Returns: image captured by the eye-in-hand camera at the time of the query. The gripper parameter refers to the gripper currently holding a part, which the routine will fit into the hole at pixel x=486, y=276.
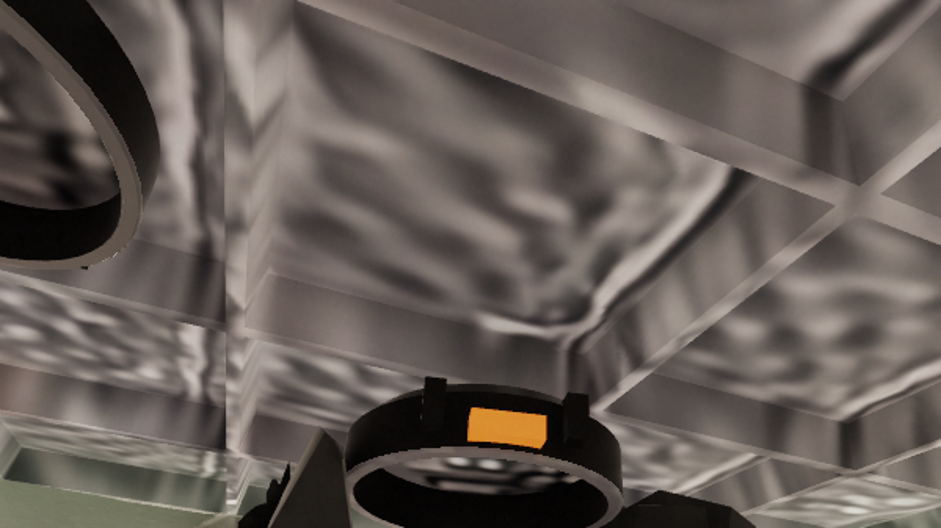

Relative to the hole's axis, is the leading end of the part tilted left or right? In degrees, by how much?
0 degrees
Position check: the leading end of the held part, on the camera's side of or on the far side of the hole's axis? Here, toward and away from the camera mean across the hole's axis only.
far side
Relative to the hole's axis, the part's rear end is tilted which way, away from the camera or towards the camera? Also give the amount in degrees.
away, 1 degree
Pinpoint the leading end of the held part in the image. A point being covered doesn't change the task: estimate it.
(481, 442)
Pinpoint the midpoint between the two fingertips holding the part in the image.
(476, 472)
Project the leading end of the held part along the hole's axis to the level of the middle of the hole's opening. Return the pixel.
(484, 379)
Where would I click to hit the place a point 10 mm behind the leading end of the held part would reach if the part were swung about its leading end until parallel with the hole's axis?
(479, 495)
